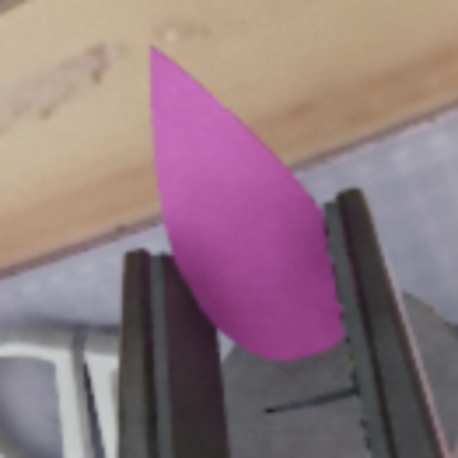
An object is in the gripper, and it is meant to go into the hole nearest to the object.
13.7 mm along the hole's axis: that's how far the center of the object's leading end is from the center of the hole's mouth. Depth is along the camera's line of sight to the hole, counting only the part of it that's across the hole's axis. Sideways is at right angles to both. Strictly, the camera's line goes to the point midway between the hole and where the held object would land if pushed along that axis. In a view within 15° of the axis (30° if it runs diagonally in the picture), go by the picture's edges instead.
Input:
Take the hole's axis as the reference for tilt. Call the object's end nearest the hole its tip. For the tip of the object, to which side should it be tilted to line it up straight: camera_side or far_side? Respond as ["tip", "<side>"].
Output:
["tip", "far_side"]

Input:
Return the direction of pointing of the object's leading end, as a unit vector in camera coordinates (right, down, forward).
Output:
[0.38, 0.83, 0.40]

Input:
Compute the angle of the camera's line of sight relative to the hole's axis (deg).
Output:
30°

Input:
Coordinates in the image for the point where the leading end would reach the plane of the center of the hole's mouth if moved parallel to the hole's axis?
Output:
[329, 386]

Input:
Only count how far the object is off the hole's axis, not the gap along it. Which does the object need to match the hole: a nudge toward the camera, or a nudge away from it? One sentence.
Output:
It needs a nudge toward the camera.

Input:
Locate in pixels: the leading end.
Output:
[307, 354]

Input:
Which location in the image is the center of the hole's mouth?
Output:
[331, 397]

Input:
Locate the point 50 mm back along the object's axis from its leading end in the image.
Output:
[194, 132]
